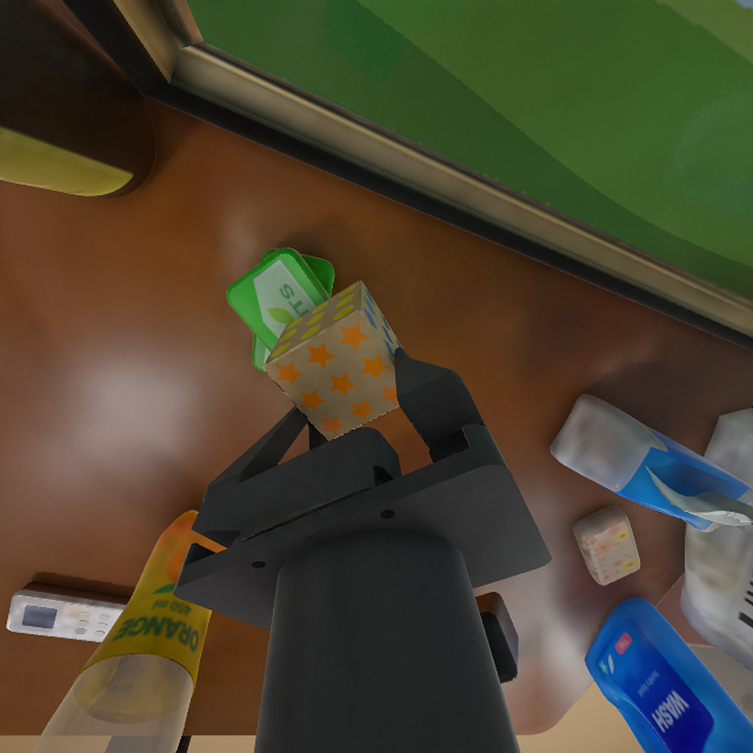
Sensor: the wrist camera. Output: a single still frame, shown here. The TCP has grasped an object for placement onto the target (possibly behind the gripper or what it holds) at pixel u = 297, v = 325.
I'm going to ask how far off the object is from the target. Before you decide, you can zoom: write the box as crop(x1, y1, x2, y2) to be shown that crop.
crop(150, 120, 540, 510)
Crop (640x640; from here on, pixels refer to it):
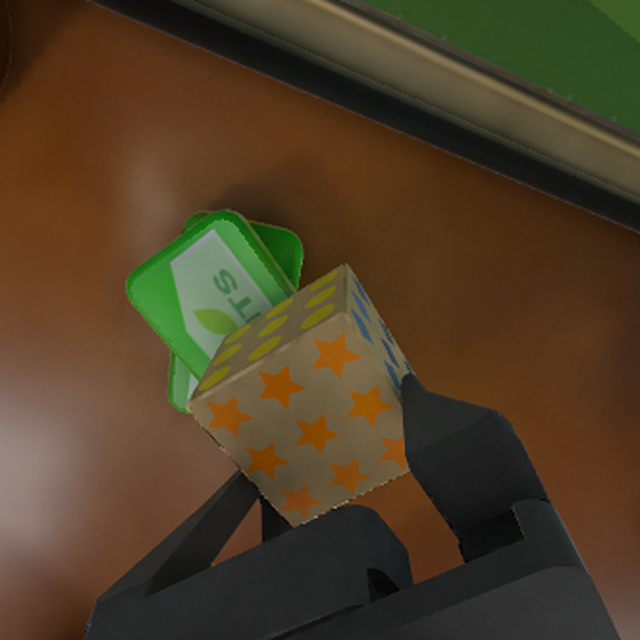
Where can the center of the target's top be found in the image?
(243, 337)
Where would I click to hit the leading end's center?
(324, 359)
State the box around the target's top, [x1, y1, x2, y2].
[115, 202, 356, 450]
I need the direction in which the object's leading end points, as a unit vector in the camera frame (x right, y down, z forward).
[-0.03, -0.50, 0.87]
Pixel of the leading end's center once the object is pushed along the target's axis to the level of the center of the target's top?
(322, 352)
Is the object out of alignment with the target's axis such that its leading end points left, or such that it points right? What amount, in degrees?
6° right
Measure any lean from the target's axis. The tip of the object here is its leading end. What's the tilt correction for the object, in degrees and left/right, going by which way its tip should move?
6° left
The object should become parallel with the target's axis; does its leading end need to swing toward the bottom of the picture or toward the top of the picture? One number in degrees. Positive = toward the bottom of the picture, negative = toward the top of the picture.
+8
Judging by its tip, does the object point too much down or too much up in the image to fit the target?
up
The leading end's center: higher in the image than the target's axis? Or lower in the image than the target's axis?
lower
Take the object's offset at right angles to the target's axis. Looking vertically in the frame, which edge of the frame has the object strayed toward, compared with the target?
The bottom edge
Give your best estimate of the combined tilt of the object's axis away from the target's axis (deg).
10
